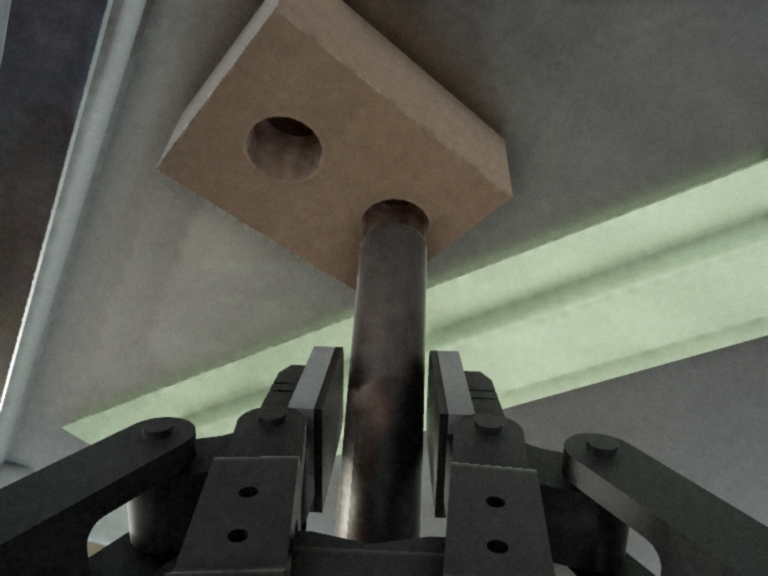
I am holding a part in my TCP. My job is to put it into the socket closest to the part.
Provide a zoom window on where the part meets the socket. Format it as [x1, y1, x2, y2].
[170, 100, 540, 470]
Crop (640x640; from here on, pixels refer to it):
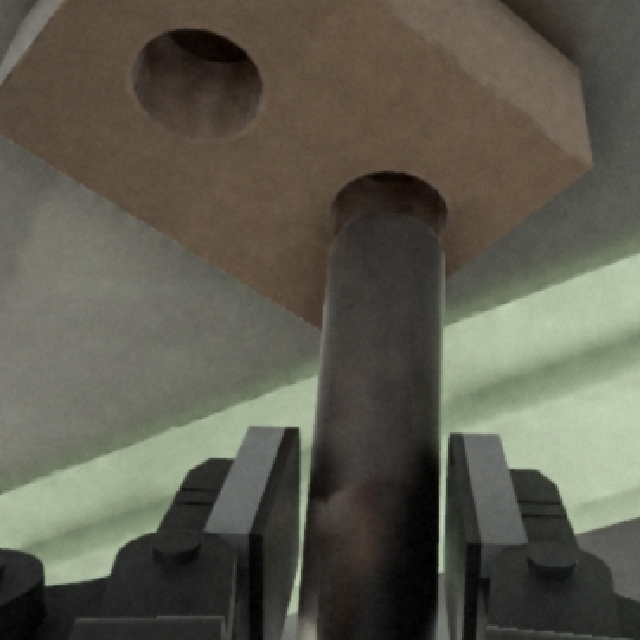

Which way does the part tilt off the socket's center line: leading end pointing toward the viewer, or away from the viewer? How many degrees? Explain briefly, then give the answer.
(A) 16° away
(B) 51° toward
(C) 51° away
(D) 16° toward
Leading end at (387,237)
50 mm back along its center line: (370,550)
If it were straight, that would be at (373,502)
The difference has a component of 60.9 px away from the viewer
At about 4.3 px/mm, that's 60.9 / 4.3 = 14.2 mm
Its rear end leans asin(14.2 / 50) = 16° that way, so its leading end points toward the viewer
So: D

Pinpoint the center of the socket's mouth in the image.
(389,218)

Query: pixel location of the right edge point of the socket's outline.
(449,221)

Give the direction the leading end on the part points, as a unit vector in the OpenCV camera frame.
[0.05, -0.89, 0.46]

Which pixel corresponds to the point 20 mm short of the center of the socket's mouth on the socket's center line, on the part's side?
(384,307)

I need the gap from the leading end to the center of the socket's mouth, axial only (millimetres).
4.6 mm

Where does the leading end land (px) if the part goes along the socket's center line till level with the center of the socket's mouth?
(388,218)
